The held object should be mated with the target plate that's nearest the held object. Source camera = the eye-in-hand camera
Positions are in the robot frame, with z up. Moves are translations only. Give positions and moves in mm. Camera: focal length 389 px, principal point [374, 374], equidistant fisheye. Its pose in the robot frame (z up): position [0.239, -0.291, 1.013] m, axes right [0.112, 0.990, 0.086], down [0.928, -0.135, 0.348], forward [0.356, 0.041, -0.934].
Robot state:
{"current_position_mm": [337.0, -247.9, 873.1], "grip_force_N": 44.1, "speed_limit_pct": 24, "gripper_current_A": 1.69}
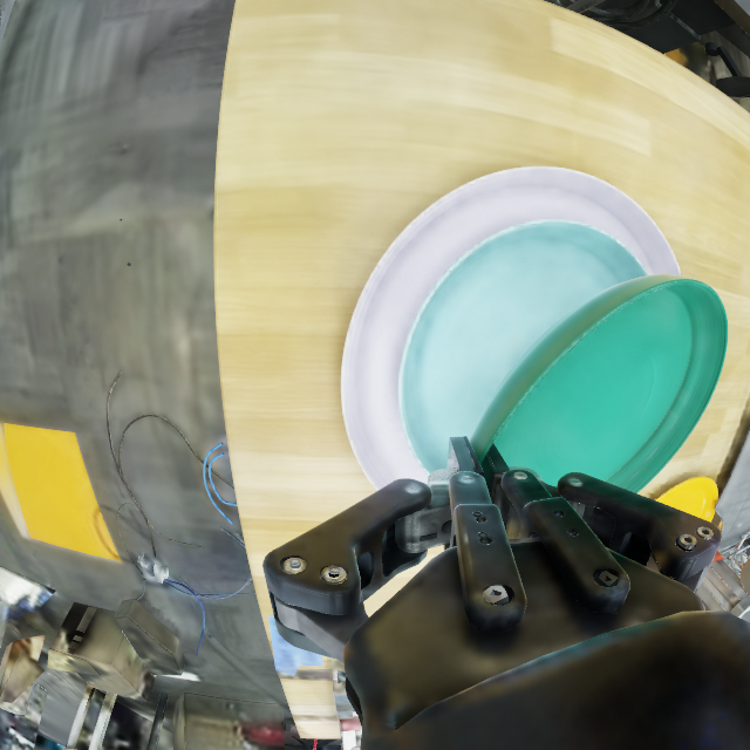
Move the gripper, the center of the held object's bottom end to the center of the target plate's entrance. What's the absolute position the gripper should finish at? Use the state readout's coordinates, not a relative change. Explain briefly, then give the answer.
Now at [337.0, -247.9, 873.1]
Move by [-12.9, -13.8, -25.3]
x: 337.0 - 12.9 = 324.1
y: -247.9 - 13.8 = -261.7
z: 873.1 - 25.3 = 847.8
Answer: [324.1, -261.7, 847.8]
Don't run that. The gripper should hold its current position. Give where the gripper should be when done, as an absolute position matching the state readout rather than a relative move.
[337.0, -247.9, 873.1]
